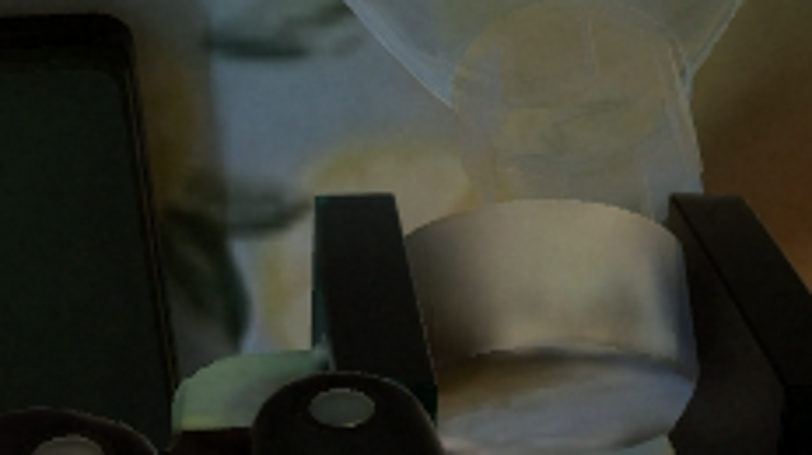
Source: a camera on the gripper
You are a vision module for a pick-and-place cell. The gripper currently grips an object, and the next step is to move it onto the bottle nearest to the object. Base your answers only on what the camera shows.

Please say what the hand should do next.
Swing the object's rear end 18.6° closer to the camera, pivoting on its leading end. Shift the object 5.9 mm right and 1.6 mm farther from the camera. Then push it straight on.
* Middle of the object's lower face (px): (528, 265)
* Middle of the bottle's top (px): (581, 167)
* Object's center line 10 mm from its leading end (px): (538, 368)
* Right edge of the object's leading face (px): (687, 251)
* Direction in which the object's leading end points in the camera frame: [-0.01, -0.85, 0.53]
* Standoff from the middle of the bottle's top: 13.8 mm
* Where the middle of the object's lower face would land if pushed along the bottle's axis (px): (518, 161)
